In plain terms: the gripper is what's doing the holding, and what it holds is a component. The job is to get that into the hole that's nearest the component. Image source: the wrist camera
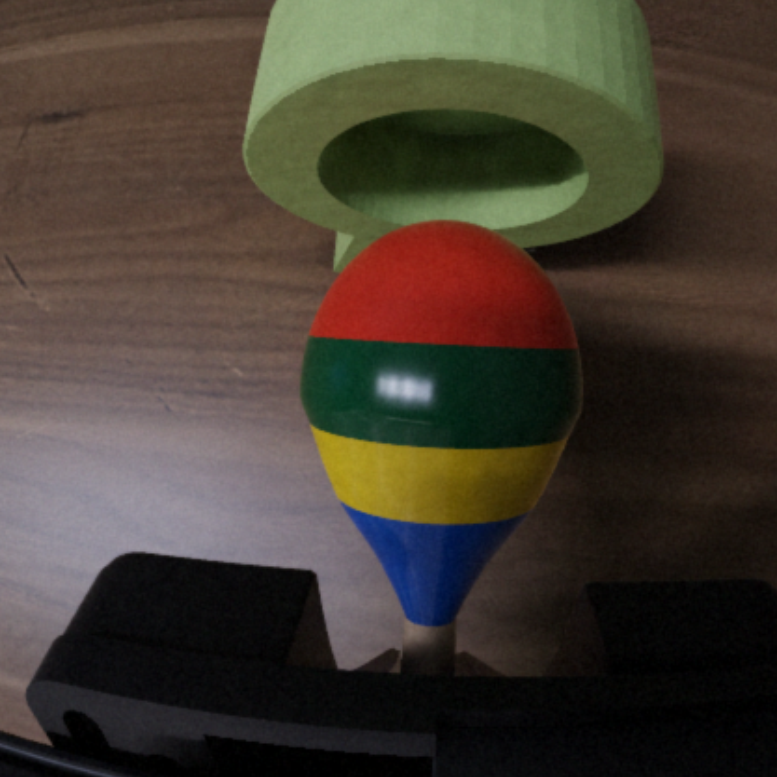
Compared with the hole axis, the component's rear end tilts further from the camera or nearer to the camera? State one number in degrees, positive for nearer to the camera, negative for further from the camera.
-13
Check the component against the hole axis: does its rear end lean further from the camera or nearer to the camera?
further
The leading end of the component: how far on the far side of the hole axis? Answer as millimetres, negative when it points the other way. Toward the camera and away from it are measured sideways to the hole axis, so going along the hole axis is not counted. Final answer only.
-9.5
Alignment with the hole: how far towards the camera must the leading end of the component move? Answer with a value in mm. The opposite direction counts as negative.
-9.5
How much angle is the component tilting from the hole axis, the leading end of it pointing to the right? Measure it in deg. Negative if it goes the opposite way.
0
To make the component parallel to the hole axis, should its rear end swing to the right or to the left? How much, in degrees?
0°
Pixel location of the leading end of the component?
[449, 221]
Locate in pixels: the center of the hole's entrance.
[452, 181]
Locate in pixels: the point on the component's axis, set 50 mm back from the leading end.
[437, 456]
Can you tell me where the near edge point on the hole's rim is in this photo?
[455, 109]
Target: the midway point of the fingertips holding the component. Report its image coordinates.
[424, 663]
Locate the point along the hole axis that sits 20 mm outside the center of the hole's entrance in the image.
[448, 261]
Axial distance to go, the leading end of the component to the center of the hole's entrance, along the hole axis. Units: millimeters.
14.3 mm
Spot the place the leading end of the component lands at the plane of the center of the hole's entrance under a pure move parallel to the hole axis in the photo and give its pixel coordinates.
[452, 161]
